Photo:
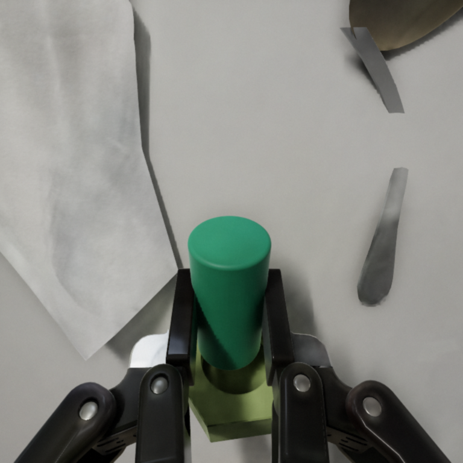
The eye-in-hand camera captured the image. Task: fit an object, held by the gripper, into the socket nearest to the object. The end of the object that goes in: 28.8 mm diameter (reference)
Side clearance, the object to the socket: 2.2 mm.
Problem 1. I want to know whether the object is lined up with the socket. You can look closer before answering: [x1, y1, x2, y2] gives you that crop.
[90, 200, 340, 450]
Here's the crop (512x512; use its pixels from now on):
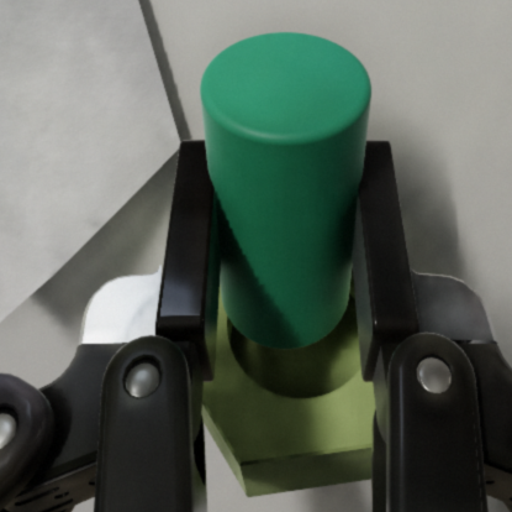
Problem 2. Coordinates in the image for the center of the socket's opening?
x=300, y=318
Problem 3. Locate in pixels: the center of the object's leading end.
x=285, y=289
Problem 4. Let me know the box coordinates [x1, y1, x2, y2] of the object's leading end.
[221, 237, 348, 352]
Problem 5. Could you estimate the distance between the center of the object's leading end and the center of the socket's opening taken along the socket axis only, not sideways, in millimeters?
5 mm
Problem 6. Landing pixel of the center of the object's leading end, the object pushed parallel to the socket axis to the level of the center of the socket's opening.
x=285, y=299
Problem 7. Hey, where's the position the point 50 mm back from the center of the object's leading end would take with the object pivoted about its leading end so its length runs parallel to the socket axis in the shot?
x=281, y=156
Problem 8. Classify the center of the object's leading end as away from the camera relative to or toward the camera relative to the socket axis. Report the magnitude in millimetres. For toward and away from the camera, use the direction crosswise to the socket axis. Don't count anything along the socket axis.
Away, 5 mm
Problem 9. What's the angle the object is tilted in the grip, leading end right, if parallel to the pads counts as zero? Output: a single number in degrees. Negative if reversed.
0
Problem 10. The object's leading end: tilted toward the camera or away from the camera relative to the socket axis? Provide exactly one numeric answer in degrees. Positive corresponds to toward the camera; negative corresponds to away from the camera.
7
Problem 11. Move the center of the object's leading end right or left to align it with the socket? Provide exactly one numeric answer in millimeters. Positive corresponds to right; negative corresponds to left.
3
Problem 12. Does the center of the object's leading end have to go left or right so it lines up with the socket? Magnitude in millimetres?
Right, 3 mm
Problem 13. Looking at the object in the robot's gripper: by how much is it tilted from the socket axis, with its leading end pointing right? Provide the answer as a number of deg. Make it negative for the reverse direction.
-1
